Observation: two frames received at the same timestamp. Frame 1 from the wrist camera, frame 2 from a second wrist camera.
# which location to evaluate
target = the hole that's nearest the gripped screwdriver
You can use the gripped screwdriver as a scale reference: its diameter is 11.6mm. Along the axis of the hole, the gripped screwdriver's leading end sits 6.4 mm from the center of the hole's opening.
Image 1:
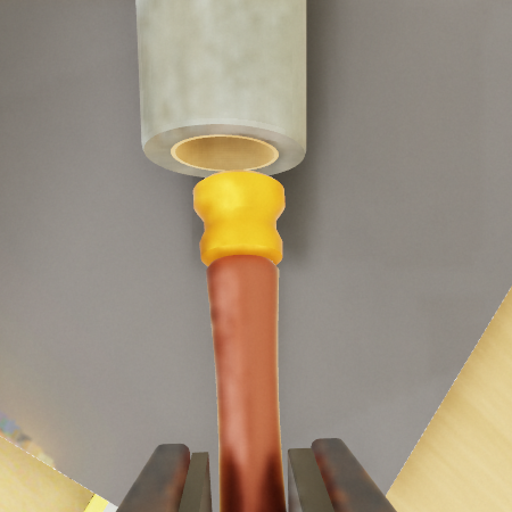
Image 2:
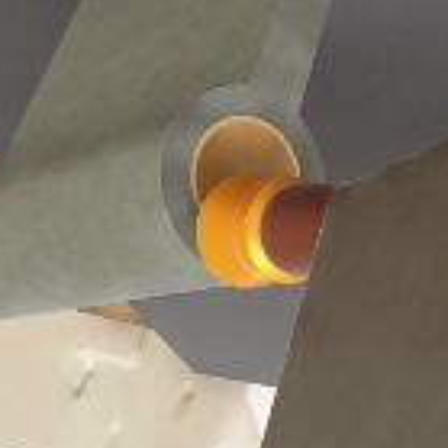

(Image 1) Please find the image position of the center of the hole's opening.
(225, 154)

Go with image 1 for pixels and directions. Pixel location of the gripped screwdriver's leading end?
(238, 188)

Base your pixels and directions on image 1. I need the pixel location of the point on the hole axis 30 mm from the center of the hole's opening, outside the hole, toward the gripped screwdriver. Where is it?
(229, 379)

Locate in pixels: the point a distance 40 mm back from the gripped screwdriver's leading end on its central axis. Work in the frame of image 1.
(252, 502)

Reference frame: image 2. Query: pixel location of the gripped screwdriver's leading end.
(244, 230)

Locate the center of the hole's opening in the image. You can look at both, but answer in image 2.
(248, 180)

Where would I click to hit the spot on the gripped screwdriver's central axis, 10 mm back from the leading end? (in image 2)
(298, 229)

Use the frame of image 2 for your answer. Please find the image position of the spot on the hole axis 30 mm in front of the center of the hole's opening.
(436, 134)

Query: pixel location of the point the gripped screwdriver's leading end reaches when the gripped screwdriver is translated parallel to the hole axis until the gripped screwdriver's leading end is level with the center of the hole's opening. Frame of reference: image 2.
(208, 237)

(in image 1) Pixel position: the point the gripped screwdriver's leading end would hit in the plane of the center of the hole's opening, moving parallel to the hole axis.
(237, 132)

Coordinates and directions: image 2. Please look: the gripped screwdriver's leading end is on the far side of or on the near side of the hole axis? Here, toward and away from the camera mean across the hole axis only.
Near side

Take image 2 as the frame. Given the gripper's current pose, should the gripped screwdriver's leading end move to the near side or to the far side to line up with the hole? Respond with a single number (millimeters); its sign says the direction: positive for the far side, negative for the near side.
6.5

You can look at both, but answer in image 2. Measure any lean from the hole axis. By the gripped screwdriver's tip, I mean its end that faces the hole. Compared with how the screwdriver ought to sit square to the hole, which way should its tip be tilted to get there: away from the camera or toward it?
Toward it

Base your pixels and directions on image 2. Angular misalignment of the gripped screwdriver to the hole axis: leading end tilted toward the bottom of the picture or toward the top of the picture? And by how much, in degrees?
Up, 5°

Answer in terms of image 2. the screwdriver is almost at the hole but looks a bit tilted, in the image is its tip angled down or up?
its tip is angled up.
